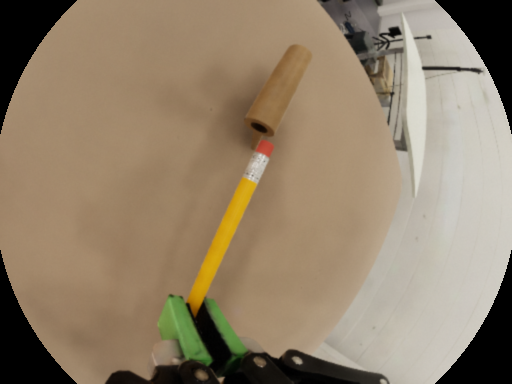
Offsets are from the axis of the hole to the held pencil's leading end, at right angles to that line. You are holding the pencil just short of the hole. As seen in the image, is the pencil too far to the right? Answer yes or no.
Yes
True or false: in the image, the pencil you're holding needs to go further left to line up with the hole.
True
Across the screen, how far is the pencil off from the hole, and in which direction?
6.7 mm to the right
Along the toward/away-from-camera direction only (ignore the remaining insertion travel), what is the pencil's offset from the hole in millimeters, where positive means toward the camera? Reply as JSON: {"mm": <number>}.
{"mm": 3.7}
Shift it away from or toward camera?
Away
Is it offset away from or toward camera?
Toward
